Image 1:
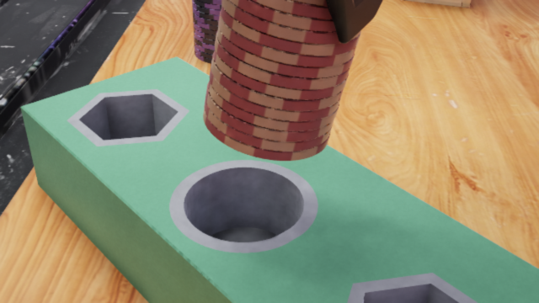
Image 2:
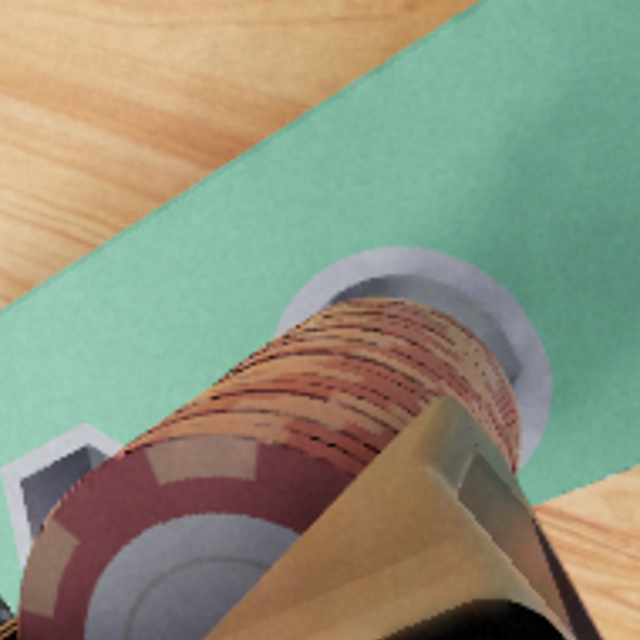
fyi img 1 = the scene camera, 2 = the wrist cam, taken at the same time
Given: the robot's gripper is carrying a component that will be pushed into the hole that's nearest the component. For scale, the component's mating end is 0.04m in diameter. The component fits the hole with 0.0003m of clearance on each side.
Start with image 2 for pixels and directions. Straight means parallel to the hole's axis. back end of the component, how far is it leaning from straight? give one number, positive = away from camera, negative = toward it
-10°
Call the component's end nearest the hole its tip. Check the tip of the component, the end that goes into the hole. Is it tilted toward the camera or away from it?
Away from it
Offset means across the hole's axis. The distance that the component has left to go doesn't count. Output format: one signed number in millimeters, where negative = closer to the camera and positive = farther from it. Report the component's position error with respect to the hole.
-7
